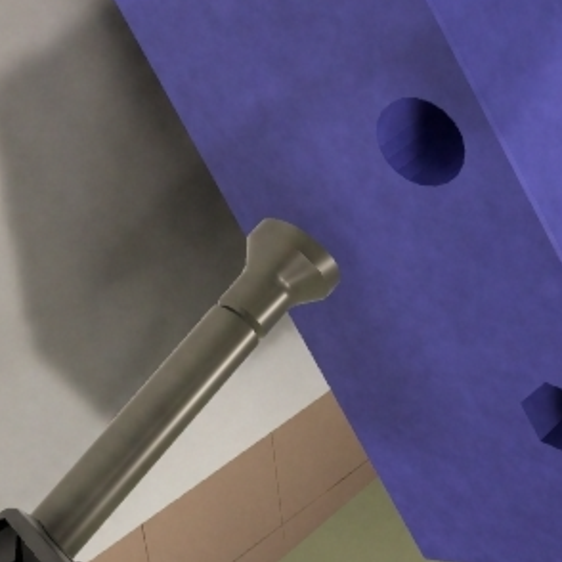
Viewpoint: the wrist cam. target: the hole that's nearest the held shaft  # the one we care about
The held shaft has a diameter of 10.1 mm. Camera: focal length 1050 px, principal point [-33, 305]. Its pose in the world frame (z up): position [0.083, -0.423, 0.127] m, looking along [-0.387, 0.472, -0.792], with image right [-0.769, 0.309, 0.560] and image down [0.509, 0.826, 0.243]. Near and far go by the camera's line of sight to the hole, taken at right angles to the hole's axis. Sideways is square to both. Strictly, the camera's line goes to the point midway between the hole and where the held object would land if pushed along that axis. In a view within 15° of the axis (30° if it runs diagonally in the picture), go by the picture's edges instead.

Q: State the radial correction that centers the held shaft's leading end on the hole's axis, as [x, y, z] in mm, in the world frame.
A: [0.0, 0.7, -3.4]

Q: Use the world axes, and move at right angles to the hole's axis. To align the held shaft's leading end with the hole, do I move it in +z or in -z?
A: -z

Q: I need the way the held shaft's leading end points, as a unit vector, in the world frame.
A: [-0.95, -0.31, 0.07]

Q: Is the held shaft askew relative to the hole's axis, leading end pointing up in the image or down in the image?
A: Up

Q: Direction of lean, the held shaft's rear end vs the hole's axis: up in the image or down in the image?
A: Down

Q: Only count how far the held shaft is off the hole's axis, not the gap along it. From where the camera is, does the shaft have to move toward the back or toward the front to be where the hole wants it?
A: back

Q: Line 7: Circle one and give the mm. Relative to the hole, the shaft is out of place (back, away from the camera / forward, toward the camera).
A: Forward, toward the camera, 3.0 mm

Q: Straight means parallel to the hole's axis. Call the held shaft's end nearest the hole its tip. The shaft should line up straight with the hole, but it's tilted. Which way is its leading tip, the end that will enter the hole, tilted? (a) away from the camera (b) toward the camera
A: b

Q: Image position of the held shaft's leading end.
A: [301, 249]

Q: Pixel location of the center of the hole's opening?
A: [419, 142]

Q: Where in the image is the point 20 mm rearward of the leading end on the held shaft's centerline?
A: [179, 389]

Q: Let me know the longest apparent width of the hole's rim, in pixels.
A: 99 px

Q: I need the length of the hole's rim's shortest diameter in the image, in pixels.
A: 77 px

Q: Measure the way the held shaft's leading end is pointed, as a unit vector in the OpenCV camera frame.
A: [0.67, -0.72, 0.16]

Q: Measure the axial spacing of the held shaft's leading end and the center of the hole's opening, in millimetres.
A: 25.3 mm

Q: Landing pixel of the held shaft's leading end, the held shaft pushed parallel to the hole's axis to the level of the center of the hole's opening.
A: [445, 140]

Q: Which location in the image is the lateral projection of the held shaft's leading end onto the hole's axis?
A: [277, 248]

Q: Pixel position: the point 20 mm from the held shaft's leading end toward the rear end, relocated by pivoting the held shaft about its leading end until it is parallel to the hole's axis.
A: [168, 349]
